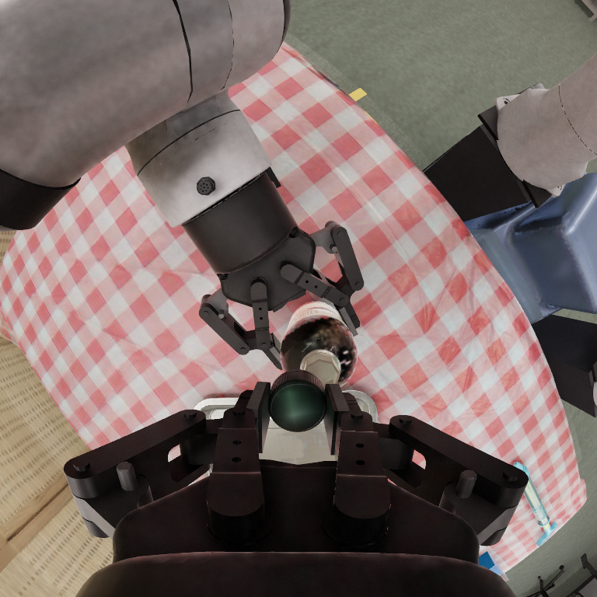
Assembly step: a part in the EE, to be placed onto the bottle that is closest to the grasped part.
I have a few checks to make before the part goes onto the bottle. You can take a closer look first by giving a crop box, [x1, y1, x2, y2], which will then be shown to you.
[240, 330, 370, 460]
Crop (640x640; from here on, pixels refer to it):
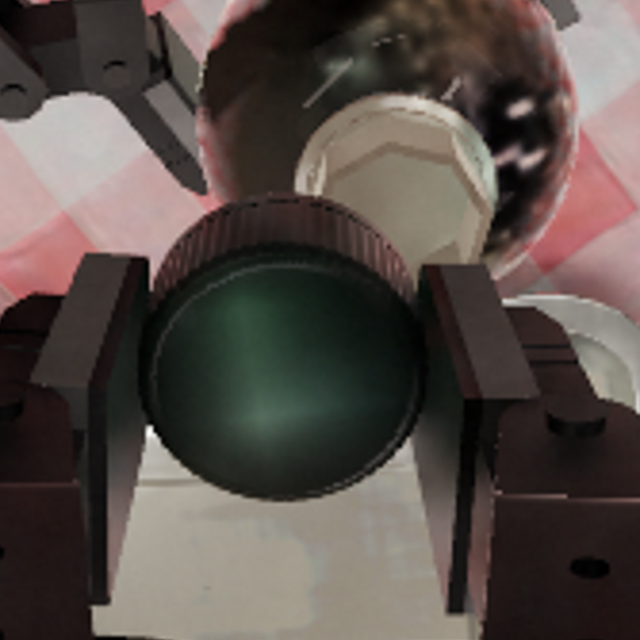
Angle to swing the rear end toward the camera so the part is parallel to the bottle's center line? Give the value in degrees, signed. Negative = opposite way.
0
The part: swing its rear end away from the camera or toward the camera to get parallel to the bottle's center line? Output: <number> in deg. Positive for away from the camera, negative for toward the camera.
0
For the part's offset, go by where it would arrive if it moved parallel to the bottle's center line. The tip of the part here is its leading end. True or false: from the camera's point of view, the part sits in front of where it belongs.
True
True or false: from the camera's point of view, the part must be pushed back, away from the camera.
True
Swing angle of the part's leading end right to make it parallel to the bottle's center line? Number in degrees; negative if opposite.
2
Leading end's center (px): [283, 317]
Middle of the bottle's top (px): [400, 229]
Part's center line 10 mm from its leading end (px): [283, 354]
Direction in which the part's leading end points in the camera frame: [0.00, -0.08, 1.00]
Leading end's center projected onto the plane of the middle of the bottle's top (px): [292, 217]
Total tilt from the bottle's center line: 2°
